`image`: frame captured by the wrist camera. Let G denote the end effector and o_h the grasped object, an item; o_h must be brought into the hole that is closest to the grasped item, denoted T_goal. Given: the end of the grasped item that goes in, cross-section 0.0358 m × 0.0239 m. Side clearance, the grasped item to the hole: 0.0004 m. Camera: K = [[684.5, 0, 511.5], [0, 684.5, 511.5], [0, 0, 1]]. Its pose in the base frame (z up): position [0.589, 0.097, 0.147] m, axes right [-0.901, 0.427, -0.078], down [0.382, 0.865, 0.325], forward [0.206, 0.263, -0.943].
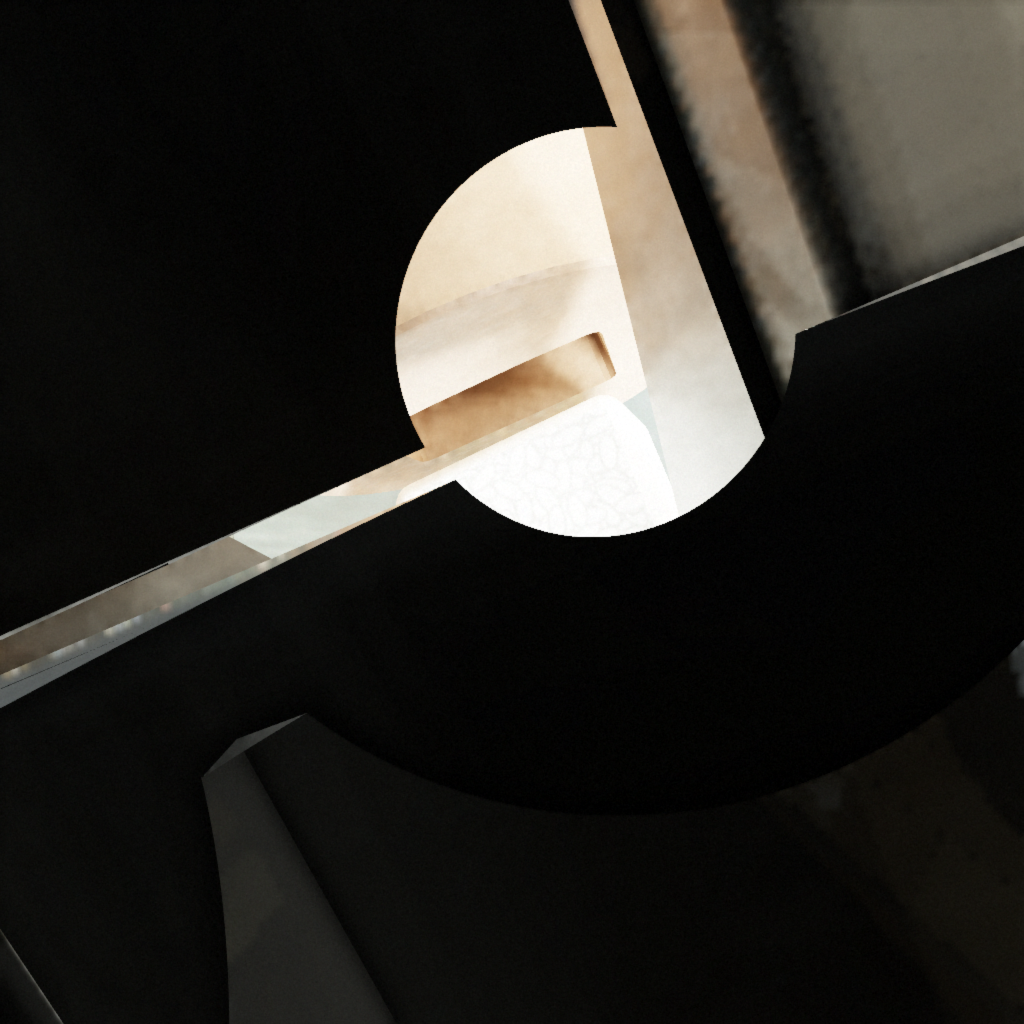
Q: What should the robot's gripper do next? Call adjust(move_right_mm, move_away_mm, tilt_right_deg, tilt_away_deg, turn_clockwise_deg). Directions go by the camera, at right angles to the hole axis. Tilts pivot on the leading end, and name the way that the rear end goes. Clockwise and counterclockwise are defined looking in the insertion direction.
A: adjust(-0.4, 0.2, 0, 0, 6)
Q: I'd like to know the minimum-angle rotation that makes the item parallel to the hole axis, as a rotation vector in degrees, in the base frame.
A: [0, 0, 0]
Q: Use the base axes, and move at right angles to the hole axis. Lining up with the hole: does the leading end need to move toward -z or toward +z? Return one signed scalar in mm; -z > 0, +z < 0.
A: +0.2
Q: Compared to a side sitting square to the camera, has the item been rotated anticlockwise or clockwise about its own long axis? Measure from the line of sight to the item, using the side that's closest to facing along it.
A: Anticlockwise
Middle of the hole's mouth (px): (499, 404)
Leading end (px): (519, 450)
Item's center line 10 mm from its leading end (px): (543, 511)
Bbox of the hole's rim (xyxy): [360, 326, 617, 463]
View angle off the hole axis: 72.2°
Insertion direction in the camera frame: [-0.35, -0.92, 0.16]
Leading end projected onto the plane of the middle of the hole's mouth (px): (501, 403)
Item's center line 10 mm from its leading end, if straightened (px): (543, 511)
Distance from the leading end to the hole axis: 0.4 mm
